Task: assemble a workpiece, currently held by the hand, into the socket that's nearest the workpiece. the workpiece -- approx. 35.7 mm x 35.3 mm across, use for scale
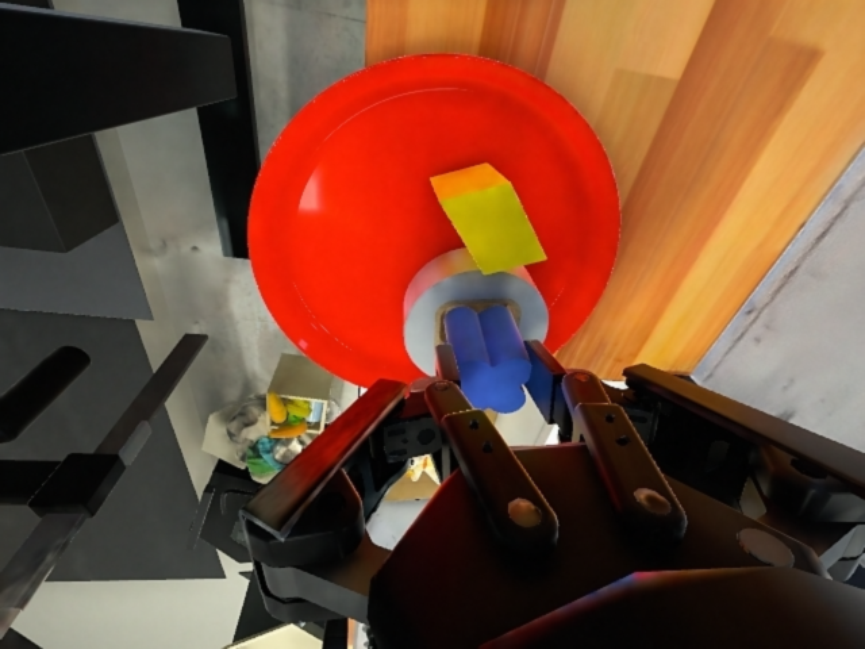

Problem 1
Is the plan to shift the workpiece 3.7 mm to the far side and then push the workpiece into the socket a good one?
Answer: Yes. It's already straight, so go ahead.
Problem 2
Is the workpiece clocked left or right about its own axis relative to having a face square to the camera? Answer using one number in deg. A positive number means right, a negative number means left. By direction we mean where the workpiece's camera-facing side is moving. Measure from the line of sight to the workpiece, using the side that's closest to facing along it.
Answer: 15.7
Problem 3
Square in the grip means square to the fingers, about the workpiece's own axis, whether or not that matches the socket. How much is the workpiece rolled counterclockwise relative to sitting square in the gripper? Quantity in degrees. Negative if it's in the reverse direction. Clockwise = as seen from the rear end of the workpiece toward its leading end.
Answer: -1.7
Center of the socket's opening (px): x=476, y=334
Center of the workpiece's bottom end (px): x=476, y=333
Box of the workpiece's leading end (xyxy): [442, 304, 514, 359]
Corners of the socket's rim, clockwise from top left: x=440, y=304, x=518, y=302, x=507, y=361, x=438, y=363
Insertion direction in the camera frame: [-0.07, -0.59, 0.80]
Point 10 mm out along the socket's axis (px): x=479, y=346
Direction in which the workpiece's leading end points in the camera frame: [-0.06, -0.61, 0.79]
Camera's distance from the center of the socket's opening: 20.2 cm
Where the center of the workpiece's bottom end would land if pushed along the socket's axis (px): x=475, y=329
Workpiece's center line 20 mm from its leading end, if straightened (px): x=483, y=358
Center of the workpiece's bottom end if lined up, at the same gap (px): x=477, y=338
